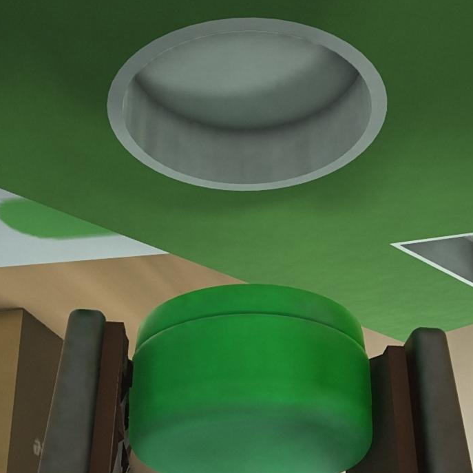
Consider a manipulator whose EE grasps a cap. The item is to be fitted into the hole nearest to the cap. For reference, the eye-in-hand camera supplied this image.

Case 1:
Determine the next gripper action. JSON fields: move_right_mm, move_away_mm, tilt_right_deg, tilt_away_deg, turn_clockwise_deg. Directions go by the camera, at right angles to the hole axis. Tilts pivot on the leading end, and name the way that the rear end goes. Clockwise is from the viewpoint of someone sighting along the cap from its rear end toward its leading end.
{"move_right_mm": -0.1, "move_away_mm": -12.9, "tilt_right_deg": 0, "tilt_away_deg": 8, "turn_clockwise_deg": 0}
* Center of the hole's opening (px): [246, 118]
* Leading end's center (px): [249, 343]
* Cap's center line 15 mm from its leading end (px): [250, 454]
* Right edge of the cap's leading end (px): [362, 342]
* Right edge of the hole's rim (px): [370, 117]
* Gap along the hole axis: 0.0253 m
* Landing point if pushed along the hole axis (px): [248, 174]
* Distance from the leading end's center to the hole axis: 0.0129 m
